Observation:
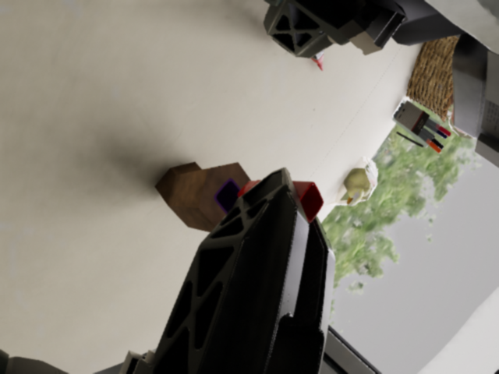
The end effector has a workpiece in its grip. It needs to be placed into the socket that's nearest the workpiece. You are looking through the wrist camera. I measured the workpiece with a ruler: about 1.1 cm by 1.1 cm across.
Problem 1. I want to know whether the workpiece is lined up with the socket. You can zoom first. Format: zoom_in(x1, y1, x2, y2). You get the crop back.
zoom_in(190, 130, 340, 280)
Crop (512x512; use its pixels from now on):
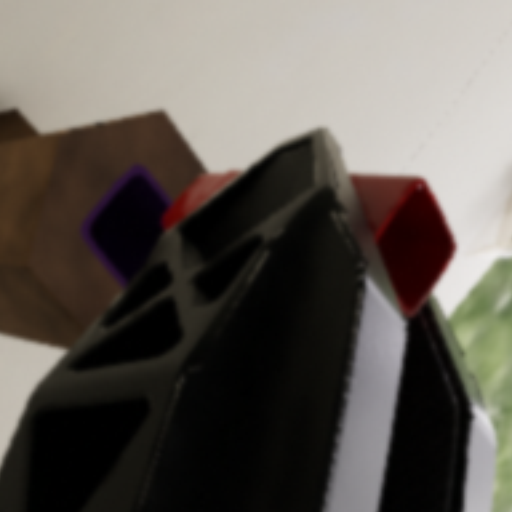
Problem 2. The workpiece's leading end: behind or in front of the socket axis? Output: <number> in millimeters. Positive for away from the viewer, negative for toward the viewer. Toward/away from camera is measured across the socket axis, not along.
1.5
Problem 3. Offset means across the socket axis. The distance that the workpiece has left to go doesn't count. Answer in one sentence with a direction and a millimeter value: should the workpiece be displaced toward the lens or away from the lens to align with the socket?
It should be displaced 1.5 mm toward the lens.
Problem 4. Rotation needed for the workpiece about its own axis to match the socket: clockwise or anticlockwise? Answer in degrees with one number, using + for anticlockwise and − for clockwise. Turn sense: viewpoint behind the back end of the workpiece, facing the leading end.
1.0
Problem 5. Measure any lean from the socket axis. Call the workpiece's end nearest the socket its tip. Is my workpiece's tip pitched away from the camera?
Yes.
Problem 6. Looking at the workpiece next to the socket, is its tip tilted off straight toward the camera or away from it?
Its tip is tilted off away from the camera.
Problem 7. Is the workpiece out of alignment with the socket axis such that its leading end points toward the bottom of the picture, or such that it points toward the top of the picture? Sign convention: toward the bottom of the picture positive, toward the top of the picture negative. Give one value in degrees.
-4.9
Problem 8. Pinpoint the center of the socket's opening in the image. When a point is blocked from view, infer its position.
[137, 231]
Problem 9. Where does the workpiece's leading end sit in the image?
[198, 222]
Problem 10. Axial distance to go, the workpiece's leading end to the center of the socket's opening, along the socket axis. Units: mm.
11.3 mm
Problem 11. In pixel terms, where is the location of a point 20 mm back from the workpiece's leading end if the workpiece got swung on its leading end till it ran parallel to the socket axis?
[315, 219]
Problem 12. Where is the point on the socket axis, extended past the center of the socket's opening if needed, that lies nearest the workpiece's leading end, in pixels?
[189, 230]
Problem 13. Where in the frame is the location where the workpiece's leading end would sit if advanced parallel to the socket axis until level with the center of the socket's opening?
[146, 223]
